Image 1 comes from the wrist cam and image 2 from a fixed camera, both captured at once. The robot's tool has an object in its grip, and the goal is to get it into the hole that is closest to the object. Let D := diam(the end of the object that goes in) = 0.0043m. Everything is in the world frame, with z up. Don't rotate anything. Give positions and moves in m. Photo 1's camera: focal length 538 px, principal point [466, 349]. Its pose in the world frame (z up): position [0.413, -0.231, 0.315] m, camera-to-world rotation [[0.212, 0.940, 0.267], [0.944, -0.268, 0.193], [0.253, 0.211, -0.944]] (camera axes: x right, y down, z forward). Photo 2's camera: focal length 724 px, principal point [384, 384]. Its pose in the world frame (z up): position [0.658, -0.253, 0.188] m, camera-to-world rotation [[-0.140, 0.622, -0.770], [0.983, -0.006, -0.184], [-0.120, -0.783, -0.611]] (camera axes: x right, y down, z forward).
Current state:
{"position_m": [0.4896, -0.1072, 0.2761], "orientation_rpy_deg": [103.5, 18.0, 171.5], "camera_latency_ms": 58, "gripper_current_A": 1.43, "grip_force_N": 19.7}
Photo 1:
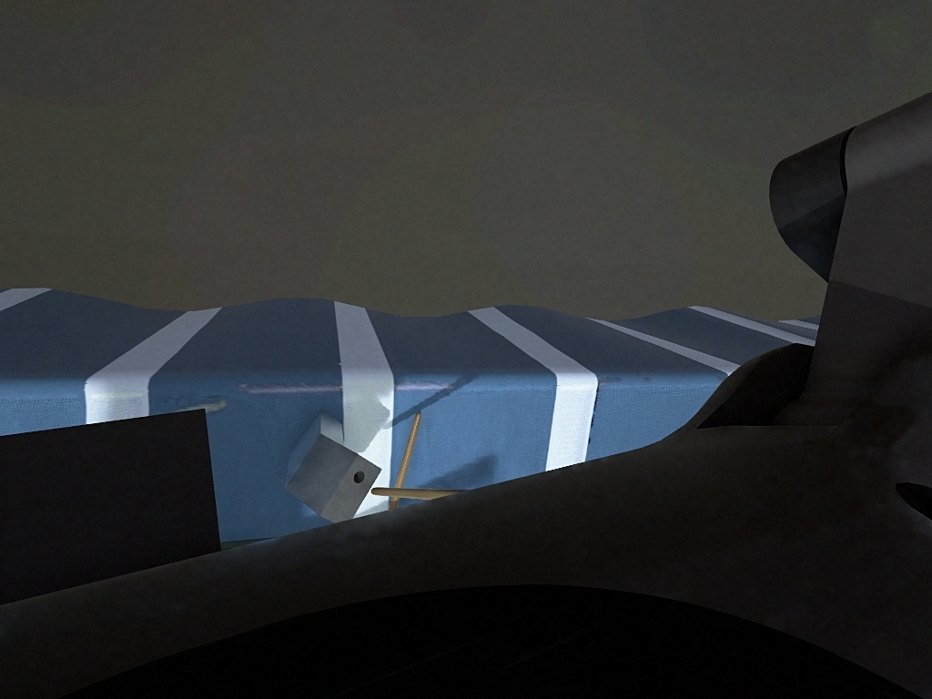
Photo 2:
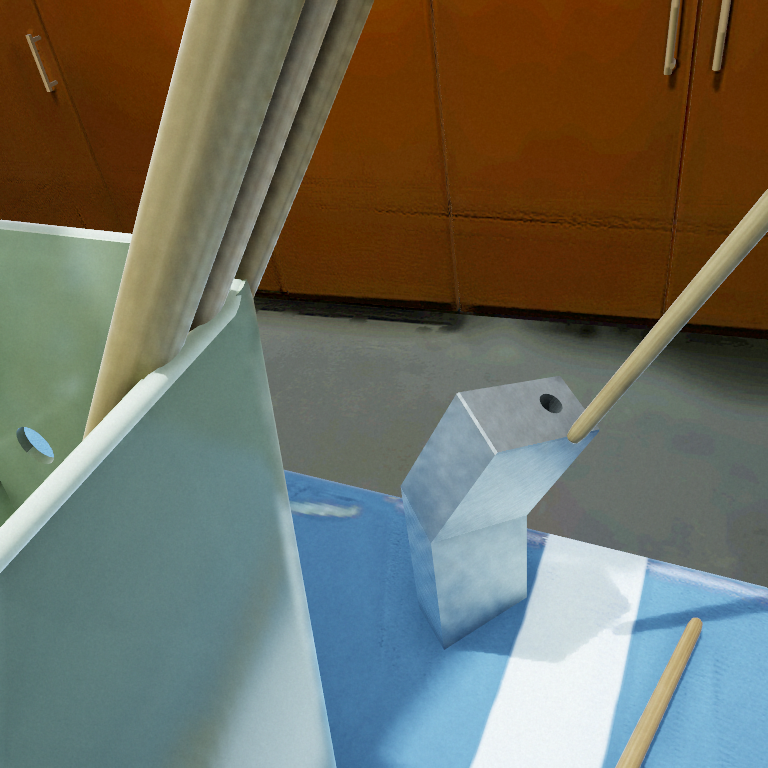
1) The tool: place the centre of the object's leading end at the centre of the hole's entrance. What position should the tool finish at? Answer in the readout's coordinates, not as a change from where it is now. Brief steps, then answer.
Now at [0.4896, -0.1072, 0.2761]
Move by [-0.0101, -0.0040, 0.0023]
x: 0.4896 - 0.0101 = 0.4795
y: -0.1072 - 0.0040 = -0.1112
z: 0.2761 + 0.0023 = 0.2784
=> [0.4795, -0.1112, 0.2784]
